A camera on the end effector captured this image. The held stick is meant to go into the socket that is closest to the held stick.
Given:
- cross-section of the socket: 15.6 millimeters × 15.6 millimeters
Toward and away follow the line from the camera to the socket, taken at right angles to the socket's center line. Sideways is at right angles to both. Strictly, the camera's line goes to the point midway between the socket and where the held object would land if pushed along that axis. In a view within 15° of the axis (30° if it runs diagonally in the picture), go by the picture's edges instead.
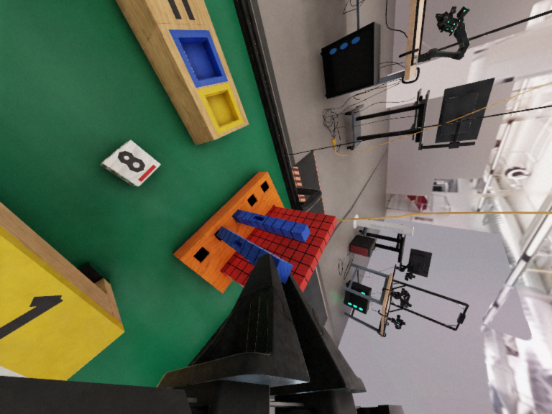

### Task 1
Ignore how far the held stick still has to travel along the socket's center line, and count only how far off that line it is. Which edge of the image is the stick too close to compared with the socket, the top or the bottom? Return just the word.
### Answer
top

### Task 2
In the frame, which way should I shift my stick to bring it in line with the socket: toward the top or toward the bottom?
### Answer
bottom

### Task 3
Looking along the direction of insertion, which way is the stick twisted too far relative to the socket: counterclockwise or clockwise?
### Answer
counterclockwise

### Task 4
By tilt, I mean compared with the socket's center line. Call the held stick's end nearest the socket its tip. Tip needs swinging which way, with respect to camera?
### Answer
Toward the camera.

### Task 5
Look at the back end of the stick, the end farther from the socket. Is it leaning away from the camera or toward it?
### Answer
Toward it

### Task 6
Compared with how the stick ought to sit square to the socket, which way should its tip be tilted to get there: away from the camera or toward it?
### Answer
Toward it
